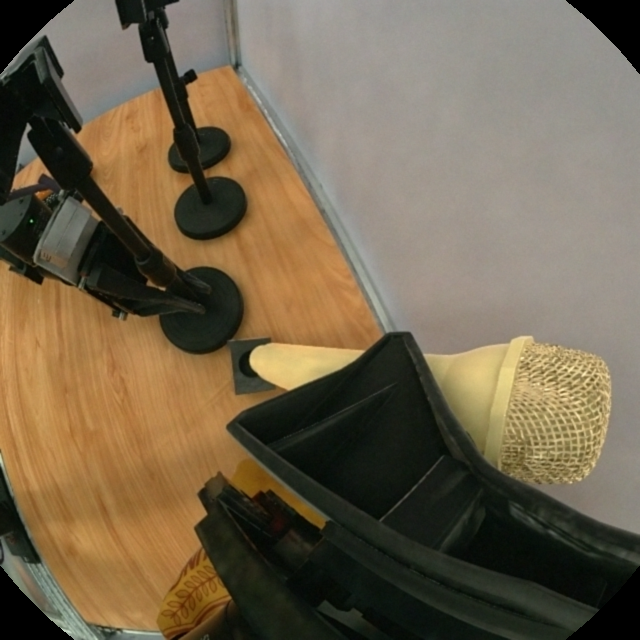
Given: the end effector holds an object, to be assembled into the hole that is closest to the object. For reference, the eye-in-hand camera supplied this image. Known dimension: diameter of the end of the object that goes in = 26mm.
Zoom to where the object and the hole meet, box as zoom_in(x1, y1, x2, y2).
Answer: zoom_in(210, 310, 330, 430)
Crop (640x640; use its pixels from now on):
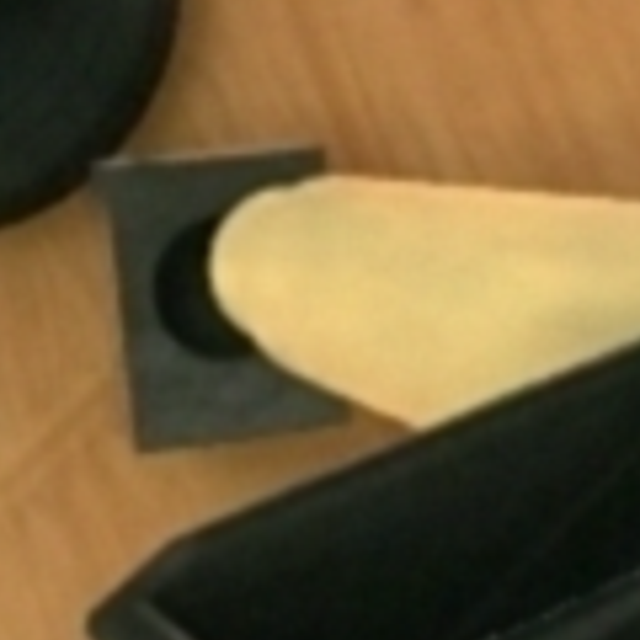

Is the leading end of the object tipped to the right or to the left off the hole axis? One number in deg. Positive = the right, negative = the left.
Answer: -10

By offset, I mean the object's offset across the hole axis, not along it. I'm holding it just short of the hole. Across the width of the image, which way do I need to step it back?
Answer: To the left.

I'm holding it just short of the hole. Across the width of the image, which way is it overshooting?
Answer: To the right.

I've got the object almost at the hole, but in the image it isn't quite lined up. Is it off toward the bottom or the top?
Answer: top

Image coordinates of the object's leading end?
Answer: [280, 264]

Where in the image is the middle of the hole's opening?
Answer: [225, 288]

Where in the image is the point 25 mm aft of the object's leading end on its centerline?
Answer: [345, 281]

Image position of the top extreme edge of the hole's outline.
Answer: [224, 214]

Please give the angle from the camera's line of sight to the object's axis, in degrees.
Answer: 24 degrees

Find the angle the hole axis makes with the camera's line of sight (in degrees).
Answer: 13 degrees

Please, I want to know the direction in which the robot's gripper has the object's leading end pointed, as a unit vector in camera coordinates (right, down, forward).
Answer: [-0.57, 0.02, 0.82]

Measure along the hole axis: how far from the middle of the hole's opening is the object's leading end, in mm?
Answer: Can't tell exactly when looking along the axis: roughly 12 to 41 mm. A look from the side would help.

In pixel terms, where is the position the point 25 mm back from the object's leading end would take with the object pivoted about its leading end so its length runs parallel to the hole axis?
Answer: [318, 281]

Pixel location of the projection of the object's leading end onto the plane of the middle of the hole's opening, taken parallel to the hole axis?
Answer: [240, 245]
